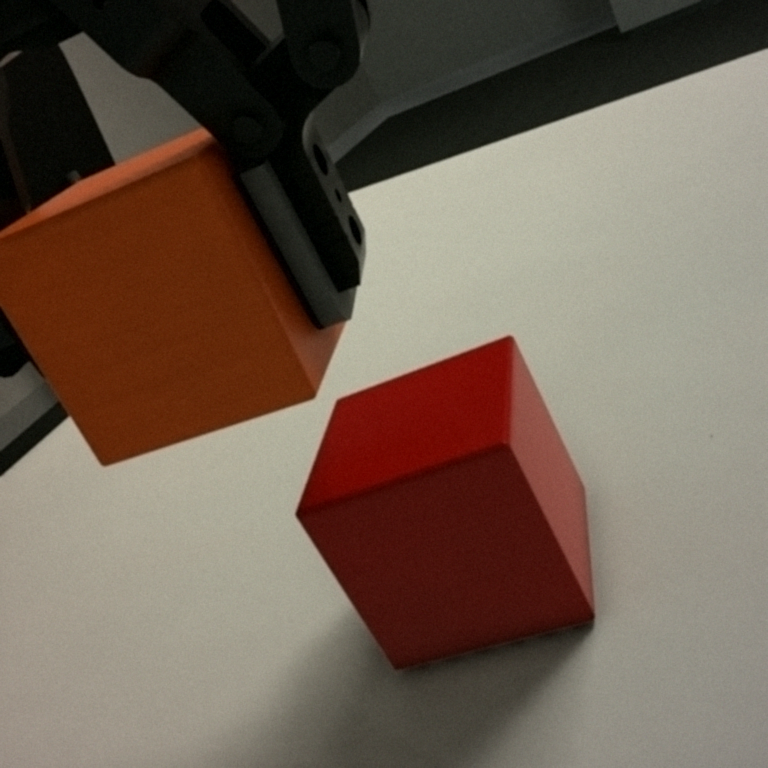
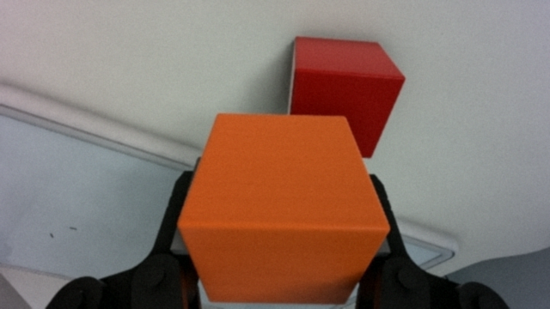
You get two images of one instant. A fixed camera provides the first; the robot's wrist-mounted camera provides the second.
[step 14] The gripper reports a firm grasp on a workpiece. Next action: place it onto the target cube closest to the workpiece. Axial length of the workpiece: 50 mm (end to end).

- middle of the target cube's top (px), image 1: (409, 417)
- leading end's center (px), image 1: (238, 380)
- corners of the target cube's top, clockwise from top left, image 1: (335, 398), (512, 332), (507, 442), (291, 514)
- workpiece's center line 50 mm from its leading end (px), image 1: (126, 171)
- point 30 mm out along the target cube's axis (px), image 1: (349, 307)
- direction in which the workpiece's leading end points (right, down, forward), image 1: [0.39, 0.84, 0.38]
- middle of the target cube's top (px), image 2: (338, 120)
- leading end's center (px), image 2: (279, 161)
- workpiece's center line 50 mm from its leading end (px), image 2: (280, 274)
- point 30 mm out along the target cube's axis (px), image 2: (347, 160)
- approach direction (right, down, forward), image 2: [0.07, -0.67, 0.74]
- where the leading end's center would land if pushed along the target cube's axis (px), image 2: (281, 127)
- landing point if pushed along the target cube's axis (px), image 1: (296, 472)

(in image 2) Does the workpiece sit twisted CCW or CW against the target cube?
It sits twisted 2° CCW.

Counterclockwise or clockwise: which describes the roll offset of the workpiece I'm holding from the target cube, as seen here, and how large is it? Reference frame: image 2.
Counterclockwise, 2°.

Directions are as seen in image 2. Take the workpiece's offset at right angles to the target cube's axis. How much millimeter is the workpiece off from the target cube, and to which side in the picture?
29.4 mm to the left

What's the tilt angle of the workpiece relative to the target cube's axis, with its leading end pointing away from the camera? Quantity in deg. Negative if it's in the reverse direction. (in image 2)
1

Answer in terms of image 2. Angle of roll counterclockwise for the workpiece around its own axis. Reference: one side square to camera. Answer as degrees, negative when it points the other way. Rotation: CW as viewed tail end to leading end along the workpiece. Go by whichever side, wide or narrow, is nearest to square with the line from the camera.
-2
